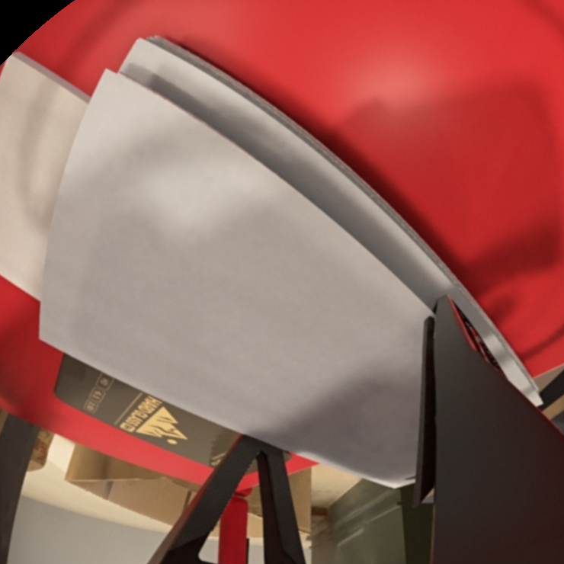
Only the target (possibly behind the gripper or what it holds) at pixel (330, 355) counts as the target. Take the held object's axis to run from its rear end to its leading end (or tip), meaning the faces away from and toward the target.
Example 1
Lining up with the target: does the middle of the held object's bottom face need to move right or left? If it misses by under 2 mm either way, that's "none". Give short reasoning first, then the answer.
Leading end at (331, 397), target at (330, 355)
Gap along the axis ≈ 9.6 mm
Pushed straight on, it lands at (332, 372)
Its miss has a component of 2.1 px right
Scale that way ≈ 3.18 px/mm
Offset = 2.1 / 3.18 = 0.7 mm
Answer: none
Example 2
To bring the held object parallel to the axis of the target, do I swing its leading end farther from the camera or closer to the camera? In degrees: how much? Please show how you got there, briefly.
If it were straight, the held object would be seen about 57° from end-on
It's seen about 57° from end-on
Its rear end leans 57 - 57 = 0°
Answer: 0°
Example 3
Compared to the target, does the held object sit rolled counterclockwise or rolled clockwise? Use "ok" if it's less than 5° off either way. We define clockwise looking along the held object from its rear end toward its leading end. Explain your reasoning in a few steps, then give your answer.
Across its leading end, its midline runs from (56, 241) to (460, 466)
Matched to the target, that would run from (55, 247) to (464, 465)
So it's rolled about 1° clockwise
Answer: ok
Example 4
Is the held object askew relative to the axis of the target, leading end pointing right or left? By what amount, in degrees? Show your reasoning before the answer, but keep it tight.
Leading end at (331, 397)
10 mm back along its center line: (331, 426)
If it were straight, that would be at (331, 426)
The difference has a component of 0.4 px left
At about 3.42 px/mm, that's 0.4 / 3.42 = 0.1 mm
Its rear end leans asin(0.1 / 10) = 1° that way, so its leading end points right
Answer: 1° right
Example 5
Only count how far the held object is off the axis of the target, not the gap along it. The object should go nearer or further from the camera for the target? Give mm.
Nearer, 8.5 mm.
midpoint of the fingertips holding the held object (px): (340, 388)
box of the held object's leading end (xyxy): [43, 71, 538, 486]
